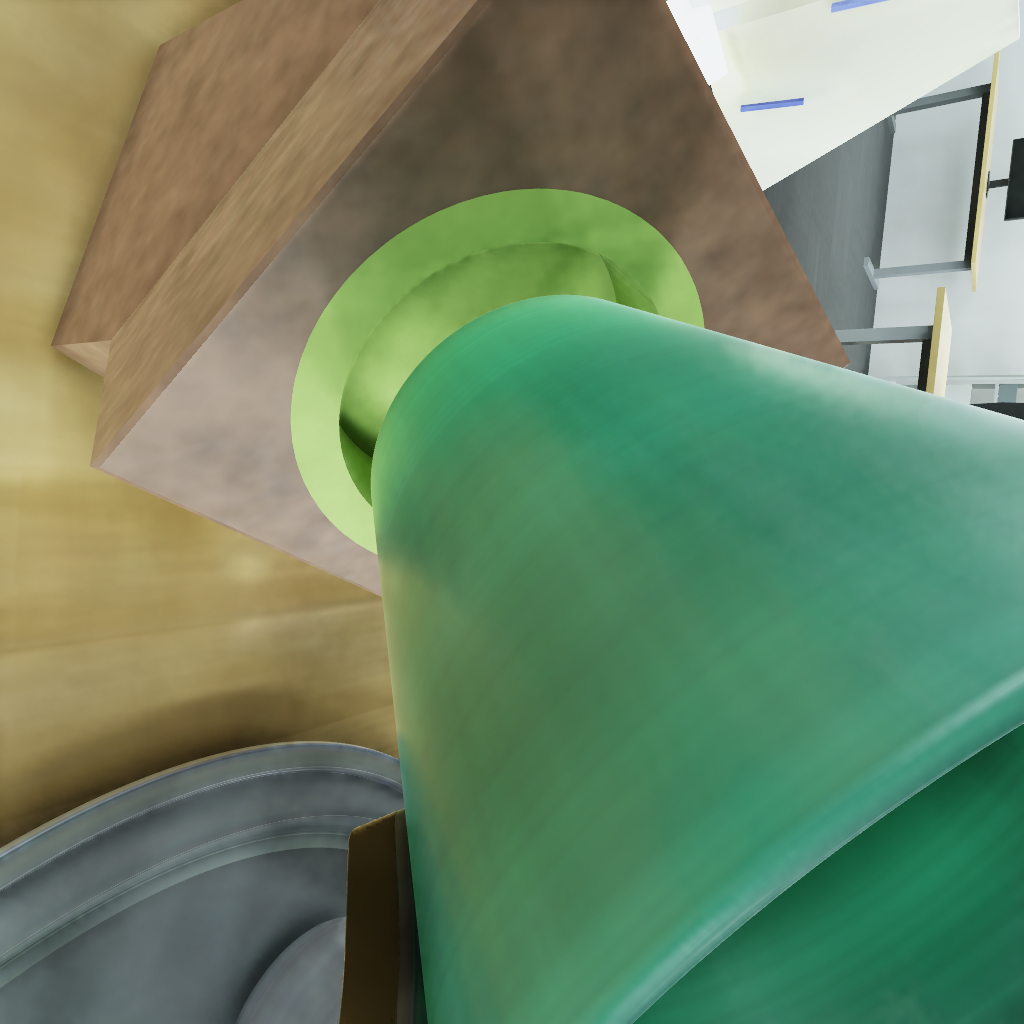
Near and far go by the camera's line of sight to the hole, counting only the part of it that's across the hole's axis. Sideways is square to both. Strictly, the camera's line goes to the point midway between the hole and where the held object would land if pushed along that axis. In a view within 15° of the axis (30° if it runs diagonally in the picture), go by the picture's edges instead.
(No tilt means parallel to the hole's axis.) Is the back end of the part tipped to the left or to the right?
right
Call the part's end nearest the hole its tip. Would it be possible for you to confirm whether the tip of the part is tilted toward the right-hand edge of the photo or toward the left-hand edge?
It is tilted toward the left-hand edge.
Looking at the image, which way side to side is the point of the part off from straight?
Left
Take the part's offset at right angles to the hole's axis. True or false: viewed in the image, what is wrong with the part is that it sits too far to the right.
False
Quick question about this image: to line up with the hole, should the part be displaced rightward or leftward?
It should be displaced rightward.
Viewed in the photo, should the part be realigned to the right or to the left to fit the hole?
Right
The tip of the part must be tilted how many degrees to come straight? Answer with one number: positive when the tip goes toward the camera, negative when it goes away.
+8°
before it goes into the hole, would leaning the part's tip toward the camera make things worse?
no
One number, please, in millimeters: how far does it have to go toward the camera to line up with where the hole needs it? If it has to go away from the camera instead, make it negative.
-5.6 mm
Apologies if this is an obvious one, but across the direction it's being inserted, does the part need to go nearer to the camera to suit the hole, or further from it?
further
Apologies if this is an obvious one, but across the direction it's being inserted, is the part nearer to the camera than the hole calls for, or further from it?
nearer
